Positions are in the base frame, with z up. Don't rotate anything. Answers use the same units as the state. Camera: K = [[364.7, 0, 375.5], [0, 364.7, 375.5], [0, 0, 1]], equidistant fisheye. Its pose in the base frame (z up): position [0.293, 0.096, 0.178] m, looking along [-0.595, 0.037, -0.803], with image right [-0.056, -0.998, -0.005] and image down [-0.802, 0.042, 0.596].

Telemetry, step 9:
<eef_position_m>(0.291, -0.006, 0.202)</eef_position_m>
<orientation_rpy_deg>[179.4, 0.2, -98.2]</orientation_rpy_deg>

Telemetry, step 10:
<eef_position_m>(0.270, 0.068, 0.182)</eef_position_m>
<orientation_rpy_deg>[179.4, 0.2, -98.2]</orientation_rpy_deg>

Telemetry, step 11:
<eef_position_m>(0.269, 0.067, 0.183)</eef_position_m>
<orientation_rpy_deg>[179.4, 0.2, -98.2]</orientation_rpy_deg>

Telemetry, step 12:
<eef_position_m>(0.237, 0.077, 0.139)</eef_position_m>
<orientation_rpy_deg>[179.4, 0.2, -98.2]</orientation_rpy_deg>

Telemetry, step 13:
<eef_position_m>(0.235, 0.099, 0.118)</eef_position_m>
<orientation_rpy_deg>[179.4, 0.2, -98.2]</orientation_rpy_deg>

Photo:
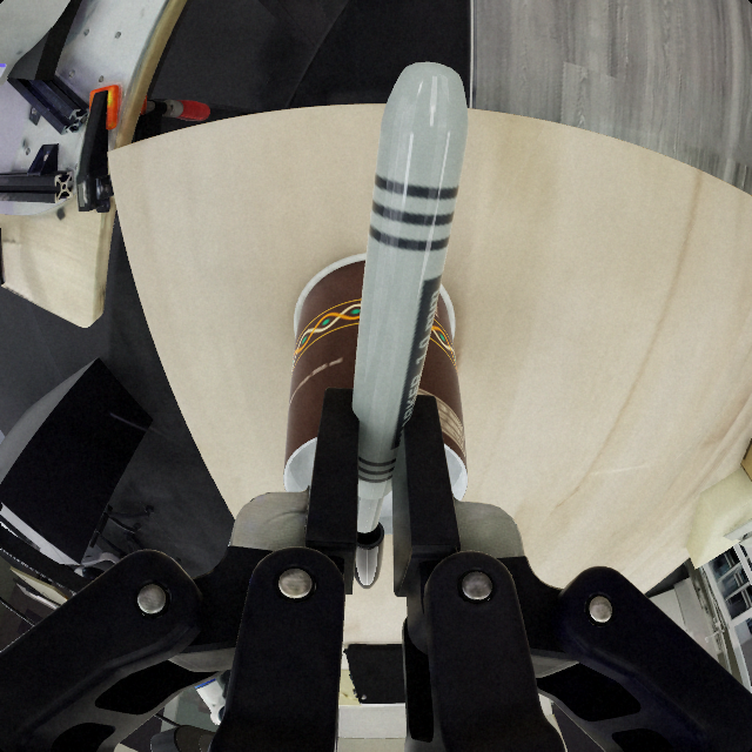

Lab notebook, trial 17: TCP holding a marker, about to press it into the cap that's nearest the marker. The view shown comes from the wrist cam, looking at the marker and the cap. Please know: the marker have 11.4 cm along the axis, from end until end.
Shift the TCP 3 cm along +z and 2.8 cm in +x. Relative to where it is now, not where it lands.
(0.028, 0.000, 0.030)
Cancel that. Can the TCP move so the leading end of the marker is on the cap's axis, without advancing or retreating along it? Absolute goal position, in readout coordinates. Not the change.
(0.235, 0.098, 0.115)
